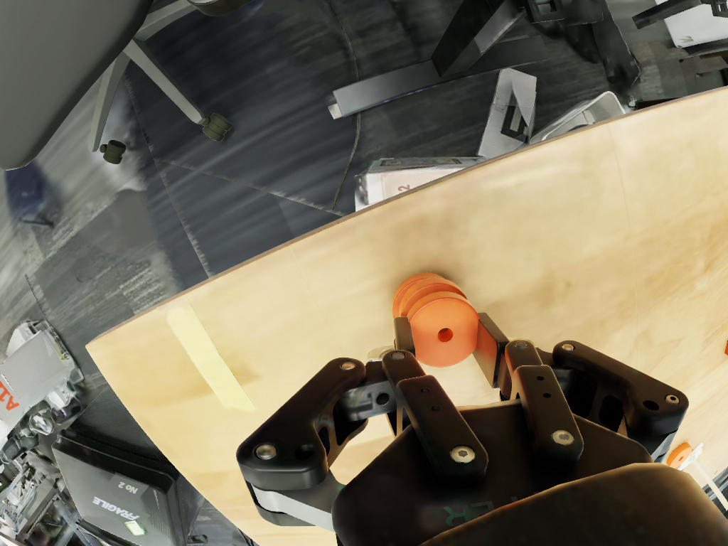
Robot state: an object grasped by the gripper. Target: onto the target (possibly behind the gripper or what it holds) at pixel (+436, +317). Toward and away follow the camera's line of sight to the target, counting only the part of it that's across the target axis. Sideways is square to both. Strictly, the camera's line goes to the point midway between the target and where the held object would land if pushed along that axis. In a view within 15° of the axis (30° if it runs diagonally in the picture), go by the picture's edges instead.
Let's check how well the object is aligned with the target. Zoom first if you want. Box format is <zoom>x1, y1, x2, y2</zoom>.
<zoom>340, 240, 480, 380</zoom>
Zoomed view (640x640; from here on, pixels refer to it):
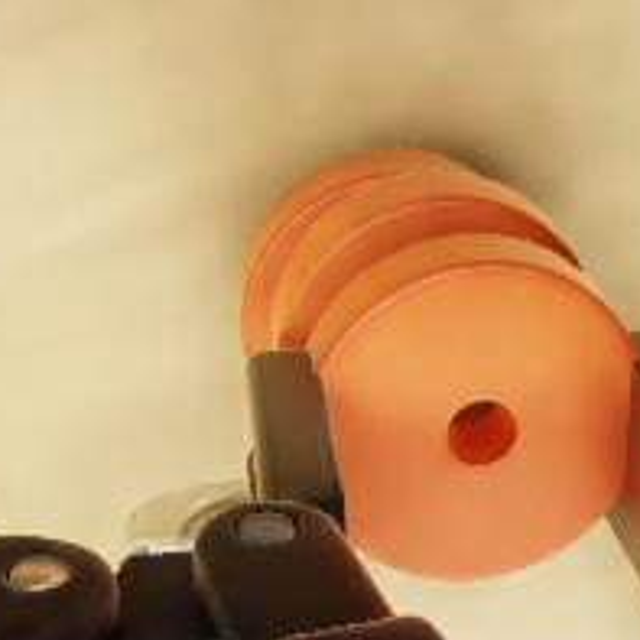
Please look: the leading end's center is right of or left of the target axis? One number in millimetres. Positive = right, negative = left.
+0.5
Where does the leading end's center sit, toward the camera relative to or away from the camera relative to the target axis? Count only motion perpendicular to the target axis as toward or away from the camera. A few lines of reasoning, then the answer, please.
Leading end at [462, 391], target at [441, 352]
Gap along the axis ≈ 6.1 mm
Pushed straight on, it lands at [452, 366]
Its miss has a component of 17.0 px away from the camera
Scale that way ≈ 7.85 px/mm
Offset = 17.0 / 7.85 = 2.2 mm
Answer: away
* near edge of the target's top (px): [383, 210]
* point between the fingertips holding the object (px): [458, 418]
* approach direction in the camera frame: [0.02, -0.31, 0.95]
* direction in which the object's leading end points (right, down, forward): [0.03, -0.26, 0.96]
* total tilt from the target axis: 3°
